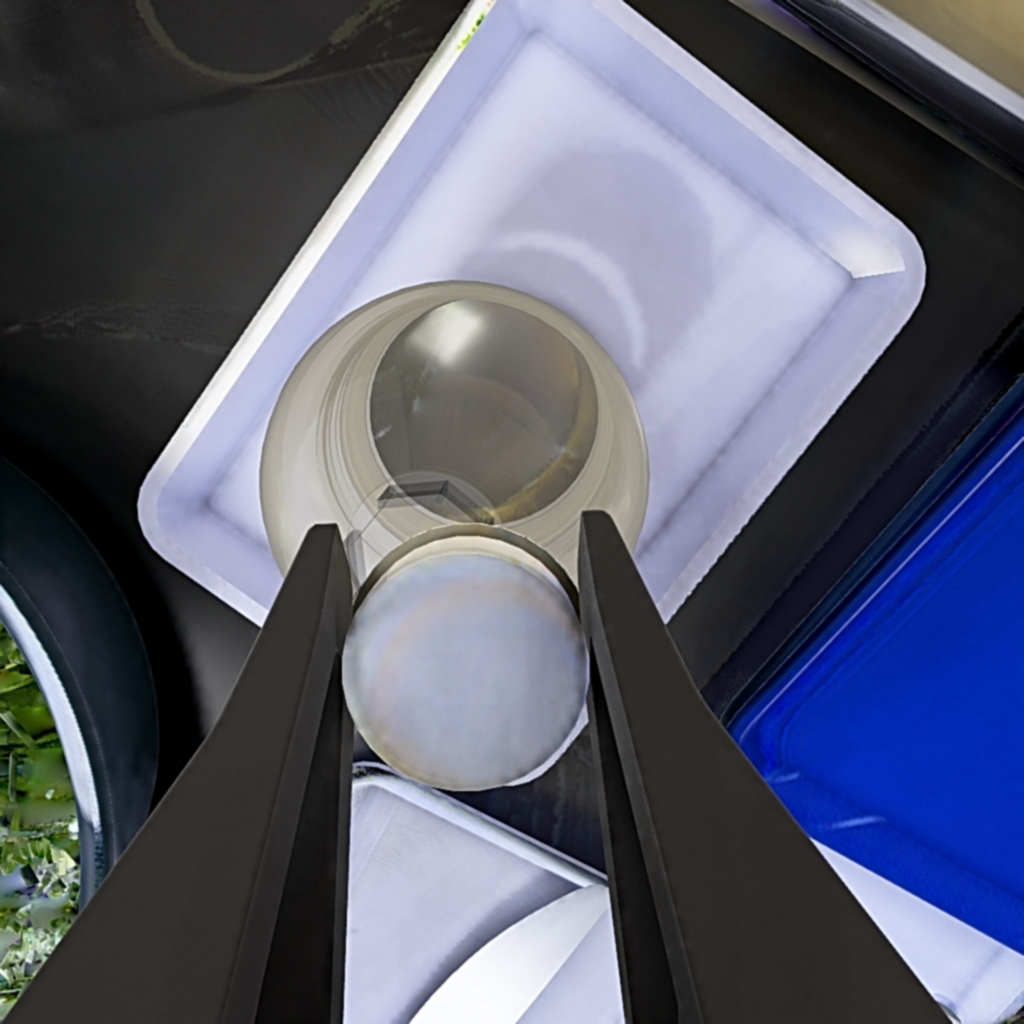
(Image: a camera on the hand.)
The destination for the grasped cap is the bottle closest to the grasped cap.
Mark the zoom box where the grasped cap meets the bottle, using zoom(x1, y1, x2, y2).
zoom(300, 420, 750, 870)
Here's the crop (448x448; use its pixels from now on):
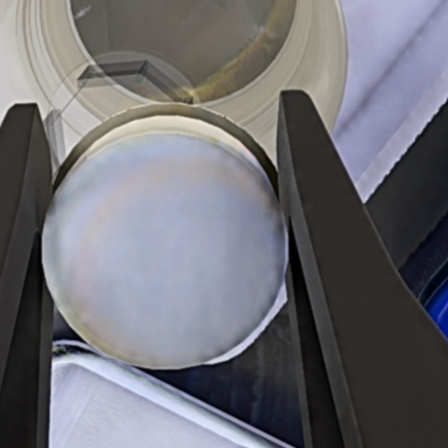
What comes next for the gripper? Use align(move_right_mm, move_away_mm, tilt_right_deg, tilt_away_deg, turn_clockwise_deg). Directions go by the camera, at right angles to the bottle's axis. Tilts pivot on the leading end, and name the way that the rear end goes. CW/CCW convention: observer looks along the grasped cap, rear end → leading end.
align(-9.9, -1.9, 0, 6, 0)
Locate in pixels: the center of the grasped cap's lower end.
(168, 222)
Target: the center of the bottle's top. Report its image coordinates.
(116, 152)
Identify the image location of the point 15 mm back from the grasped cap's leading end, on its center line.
(165, 246)
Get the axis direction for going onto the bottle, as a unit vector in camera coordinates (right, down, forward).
[0.01, -0.18, 0.98]
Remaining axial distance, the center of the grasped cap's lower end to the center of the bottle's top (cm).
Can't tell exactly from nearly end-on: roughly 1.70 to 3.40 cm. A look from the side would settle it.
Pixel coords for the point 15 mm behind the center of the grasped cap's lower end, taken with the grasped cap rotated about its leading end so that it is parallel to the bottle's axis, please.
(162, 259)
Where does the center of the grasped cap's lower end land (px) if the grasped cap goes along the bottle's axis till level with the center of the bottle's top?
(175, 180)
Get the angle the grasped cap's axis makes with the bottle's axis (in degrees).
6°
